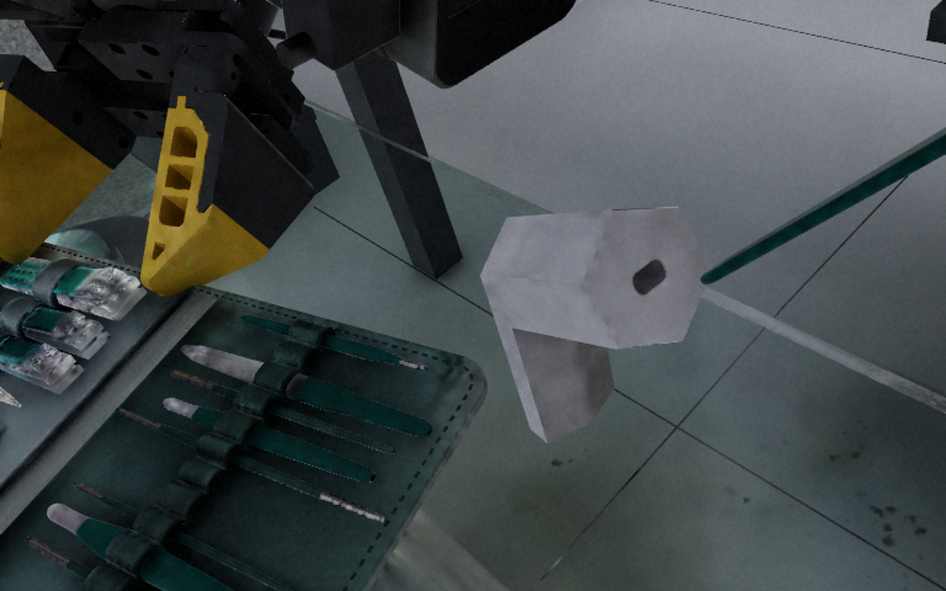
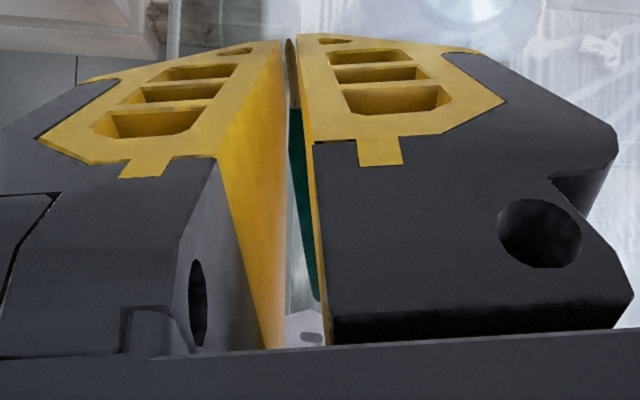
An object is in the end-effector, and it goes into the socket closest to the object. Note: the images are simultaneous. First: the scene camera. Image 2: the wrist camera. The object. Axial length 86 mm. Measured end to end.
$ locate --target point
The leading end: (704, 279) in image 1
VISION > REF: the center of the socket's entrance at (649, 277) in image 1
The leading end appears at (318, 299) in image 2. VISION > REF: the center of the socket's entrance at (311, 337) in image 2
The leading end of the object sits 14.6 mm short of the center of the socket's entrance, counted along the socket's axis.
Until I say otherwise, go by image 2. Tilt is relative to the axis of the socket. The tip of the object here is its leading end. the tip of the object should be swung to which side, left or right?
left
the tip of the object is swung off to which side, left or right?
right
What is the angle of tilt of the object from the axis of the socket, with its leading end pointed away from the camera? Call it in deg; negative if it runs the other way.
21.3
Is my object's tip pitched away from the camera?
Yes.
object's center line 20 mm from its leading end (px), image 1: (794, 227)
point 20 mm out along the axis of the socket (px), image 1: (726, 281)
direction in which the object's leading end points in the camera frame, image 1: [-0.39, 0.35, 0.85]
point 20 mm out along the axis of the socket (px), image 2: (322, 285)
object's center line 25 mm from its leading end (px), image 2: (312, 247)
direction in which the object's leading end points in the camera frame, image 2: [0.07, 0.69, 0.72]
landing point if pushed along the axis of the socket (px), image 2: (311, 337)
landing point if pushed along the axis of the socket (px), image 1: (650, 276)
